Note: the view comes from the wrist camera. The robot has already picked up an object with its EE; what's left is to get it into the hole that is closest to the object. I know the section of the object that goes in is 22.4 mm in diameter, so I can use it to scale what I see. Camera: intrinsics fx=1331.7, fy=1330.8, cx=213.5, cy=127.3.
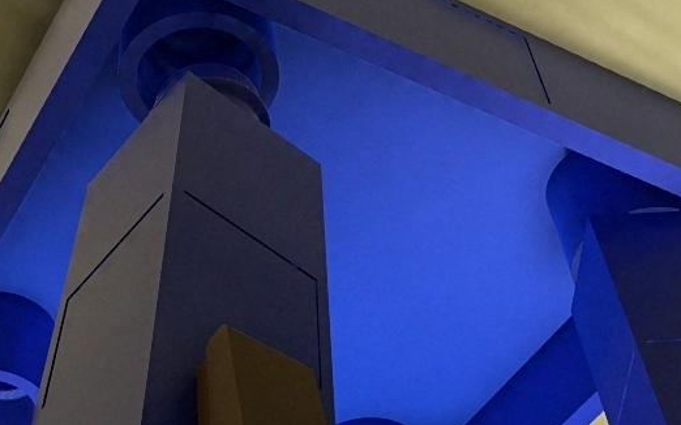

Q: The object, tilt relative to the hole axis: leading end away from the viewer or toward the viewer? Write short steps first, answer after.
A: Leading end at (208, 107)
50 mm back along its center line: (194, 255)
If it were straight, that would be at (217, 293)
The difference has a component of 35.5 px toward the viewer
At about 4.43 px/mm, that's 35.5 / 4.43 = 8.0 mm
Its tail end leans asin(8.0 / 50) = 9° that way, so its leading end points away from the viewer
Final answer: away
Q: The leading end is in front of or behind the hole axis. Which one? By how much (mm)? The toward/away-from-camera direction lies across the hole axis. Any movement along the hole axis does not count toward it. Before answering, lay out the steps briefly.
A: Leading end at (208, 107), hole at (198, 79)
Gap along the axis ≈ 6.1 mm
Pushed straight in, it lands at (208, 88)
Its miss has a component of 9.8 px away from the viewer
Scale that way ≈ 4.11 px/mm
Offset = 9.8 / 4.11 = 2.4 mm
Final answer: 2.4 mm behind
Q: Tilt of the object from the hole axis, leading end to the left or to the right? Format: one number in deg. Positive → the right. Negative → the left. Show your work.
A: Leading end at (208, 107)
50 mm back along its center line: (194, 255)
If it were straight, that would be at (217, 293)
The difference has a component of 21.0 px to the left
At about 6.18 px/mm, that's 21.0 / 6.18 = 3.4 mm
Its tail end leans asin(3.4 / 50) = 4° that way, so its leading end points to the right
Final answer: 4
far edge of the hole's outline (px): (200, 128)
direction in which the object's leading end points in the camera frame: [0.04, -0.49, 0.87]
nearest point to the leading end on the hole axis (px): (199, 98)
